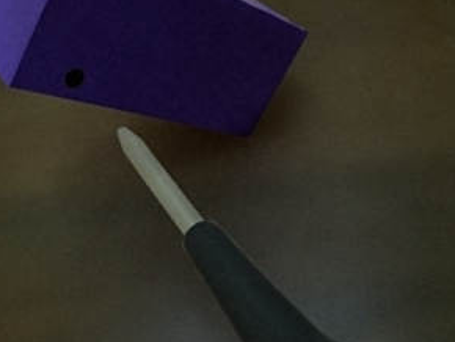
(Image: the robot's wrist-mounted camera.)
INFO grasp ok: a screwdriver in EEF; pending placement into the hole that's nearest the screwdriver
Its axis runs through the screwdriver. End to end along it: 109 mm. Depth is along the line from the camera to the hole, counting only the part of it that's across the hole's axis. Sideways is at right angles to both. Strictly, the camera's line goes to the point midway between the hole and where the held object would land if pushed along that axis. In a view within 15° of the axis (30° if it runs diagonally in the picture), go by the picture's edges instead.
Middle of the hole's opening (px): [74, 78]

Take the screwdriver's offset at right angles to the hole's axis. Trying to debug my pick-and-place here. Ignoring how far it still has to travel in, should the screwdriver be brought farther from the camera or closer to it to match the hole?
Farther

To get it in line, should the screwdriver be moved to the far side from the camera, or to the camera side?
To the far side from the camera, 2.2 mm.
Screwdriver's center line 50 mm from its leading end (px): [243, 291]
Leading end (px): [121, 131]
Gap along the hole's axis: 0.0284 m
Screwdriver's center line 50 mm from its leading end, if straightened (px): [261, 278]

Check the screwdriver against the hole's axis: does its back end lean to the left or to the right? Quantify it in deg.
Left, 4 degrees

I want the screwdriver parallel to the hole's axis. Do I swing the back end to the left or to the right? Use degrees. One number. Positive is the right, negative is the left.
4
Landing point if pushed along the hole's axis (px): [69, 74]
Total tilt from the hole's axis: 5 degrees
